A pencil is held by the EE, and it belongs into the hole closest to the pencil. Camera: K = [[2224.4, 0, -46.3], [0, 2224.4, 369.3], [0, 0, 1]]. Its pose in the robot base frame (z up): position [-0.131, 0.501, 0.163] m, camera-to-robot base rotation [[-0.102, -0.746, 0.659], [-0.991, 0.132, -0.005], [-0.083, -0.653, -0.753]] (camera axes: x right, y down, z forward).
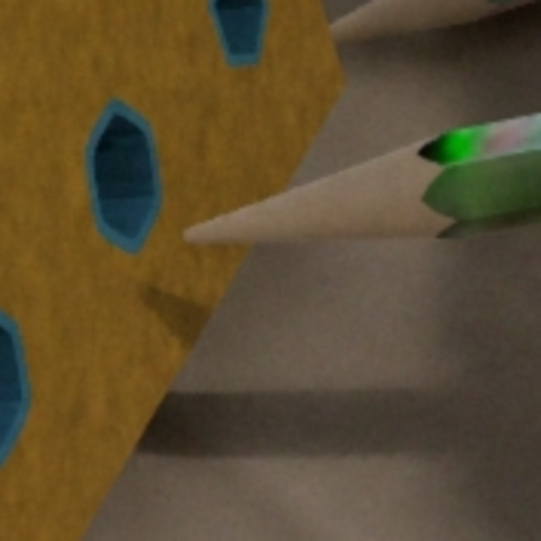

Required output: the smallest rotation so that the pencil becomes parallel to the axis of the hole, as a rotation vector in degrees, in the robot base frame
[-4, -3, -12]
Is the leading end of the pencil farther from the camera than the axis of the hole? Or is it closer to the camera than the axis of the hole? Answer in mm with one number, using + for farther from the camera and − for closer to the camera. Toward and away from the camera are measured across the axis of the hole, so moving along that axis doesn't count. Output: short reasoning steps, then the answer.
Leading end at [186, 236], hole at [124, 176]
Gap along the axis ≈ 7.0 mm
Pushed straight in, it lands at [103, 241]
Its miss has a component of 25.0 px closer to the camera
Scale that way ≈ 6.58 px/mm
Offset = 25.0 / 6.58 = 3.8 mm
Final answer: -3.8
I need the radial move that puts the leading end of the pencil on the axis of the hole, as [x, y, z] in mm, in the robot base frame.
[5.4, -2.5, 1.0]
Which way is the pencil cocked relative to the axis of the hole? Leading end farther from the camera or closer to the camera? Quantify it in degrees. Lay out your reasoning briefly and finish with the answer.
If it were straight, the pencil would be seen about 62° from end-on
It's seen about 73° from end-on
Its back end leans 73 - 62 = 11° farther from the camera, so its leading end points closer to the camera
Final answer: closer, 11 degrees
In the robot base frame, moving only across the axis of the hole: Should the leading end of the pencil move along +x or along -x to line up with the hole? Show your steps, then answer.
Move down in the image ≈ -4.7 mm, along [-0.70, 0.07, -0.71]
Move farther from the camera ≈ 3.8 mm, along [0.56, -0.57, -0.61]
x: -4.7 × -0.7 + 3.8 × 0.56 = 5.4 mm
Final answer: +x
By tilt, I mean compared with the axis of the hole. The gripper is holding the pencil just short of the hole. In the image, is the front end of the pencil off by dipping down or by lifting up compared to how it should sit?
down
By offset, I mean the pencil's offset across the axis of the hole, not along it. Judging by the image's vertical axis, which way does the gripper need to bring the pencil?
Up
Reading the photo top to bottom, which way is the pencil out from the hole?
Toward the bottom
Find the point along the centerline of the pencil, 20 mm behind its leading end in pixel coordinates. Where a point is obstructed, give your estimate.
[458, 185]
